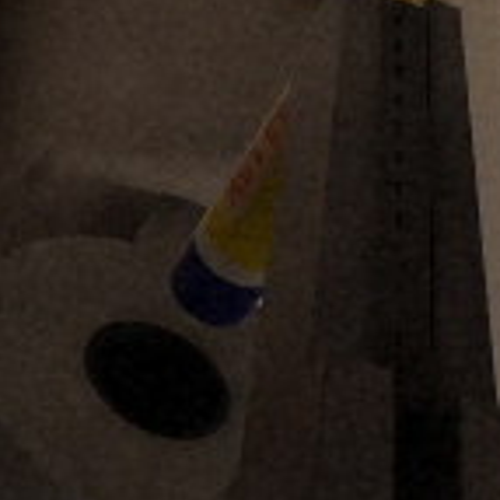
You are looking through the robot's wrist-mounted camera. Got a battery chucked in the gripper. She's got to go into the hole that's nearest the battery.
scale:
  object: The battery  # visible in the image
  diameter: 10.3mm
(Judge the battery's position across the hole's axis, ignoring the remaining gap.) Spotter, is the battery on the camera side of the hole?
No
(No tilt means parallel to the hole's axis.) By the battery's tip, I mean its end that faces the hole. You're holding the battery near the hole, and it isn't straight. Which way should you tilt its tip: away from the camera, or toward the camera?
toward
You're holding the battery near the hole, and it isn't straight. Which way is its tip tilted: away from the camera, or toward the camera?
away
